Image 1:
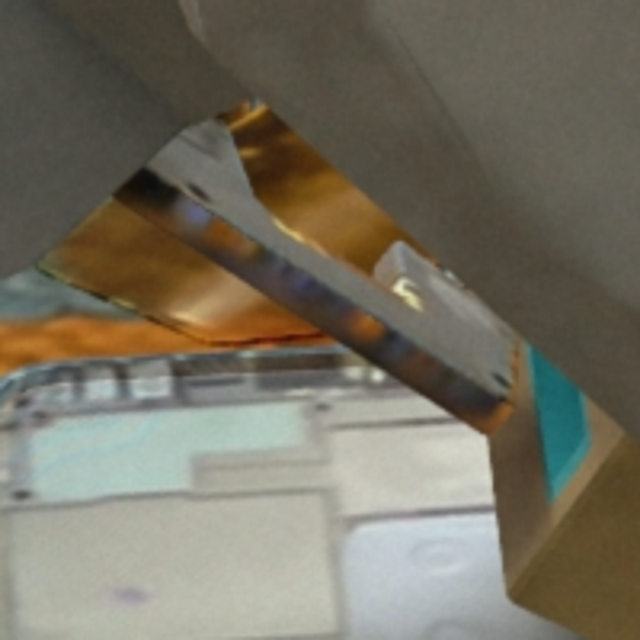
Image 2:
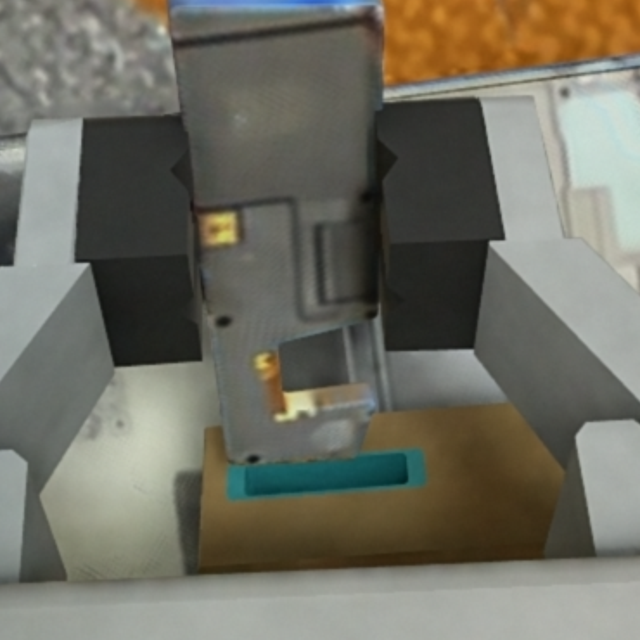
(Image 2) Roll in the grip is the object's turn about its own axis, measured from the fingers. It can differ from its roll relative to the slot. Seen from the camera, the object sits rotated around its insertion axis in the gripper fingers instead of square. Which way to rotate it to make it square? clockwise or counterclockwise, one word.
clockwise
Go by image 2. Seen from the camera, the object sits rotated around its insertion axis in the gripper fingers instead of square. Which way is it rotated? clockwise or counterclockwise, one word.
counterclockwise
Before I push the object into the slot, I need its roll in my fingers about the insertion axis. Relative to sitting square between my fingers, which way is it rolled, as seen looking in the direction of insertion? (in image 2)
Counterclockwise
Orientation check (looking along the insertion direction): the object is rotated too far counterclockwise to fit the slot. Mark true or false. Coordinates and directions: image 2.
True
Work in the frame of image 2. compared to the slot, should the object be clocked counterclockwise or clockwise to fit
clockwise
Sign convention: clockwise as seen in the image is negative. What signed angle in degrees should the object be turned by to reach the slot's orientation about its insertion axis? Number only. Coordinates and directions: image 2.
-7
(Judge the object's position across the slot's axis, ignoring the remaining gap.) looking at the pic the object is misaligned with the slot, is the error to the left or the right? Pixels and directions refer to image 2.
to the left
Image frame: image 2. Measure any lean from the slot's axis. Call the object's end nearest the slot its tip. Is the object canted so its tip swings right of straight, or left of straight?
Left
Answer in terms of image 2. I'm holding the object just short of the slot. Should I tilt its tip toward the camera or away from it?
Toward the camera.
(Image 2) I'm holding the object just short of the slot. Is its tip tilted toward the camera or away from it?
Away from the camera.
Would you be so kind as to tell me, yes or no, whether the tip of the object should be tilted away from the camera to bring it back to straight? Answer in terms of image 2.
No
